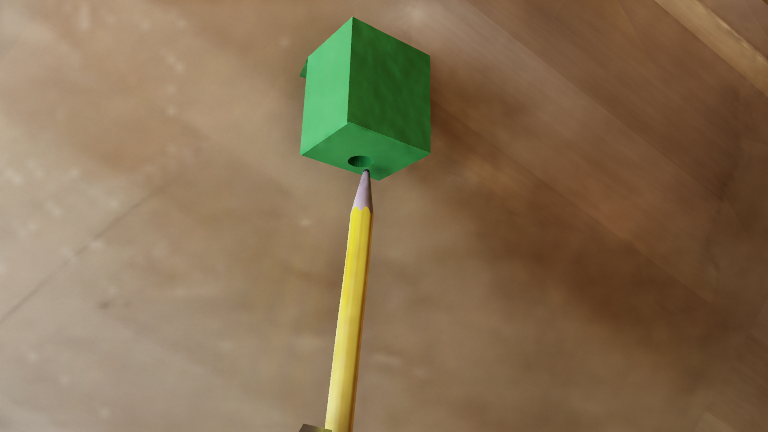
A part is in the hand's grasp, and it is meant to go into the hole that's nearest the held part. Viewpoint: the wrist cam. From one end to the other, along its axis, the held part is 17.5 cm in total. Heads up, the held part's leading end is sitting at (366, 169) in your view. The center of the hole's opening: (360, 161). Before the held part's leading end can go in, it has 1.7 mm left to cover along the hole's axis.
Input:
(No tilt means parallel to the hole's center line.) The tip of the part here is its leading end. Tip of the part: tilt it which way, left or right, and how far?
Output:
4° to the left
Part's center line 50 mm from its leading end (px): (349, 317)
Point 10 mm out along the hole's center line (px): (359, 190)
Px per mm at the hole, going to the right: 3.2
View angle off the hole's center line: 64 degrees
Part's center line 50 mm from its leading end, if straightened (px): (360, 325)

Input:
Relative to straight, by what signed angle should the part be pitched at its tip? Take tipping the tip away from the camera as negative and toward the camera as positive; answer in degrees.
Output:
+9°
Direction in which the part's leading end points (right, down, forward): [0.08, -0.86, 0.50]

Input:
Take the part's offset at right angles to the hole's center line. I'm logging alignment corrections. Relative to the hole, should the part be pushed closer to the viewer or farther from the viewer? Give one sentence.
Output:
It should be pushed closer to the viewer.

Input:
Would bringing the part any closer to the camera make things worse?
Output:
No
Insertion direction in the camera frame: [0.03, -0.94, 0.35]
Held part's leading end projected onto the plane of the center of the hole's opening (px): (366, 164)
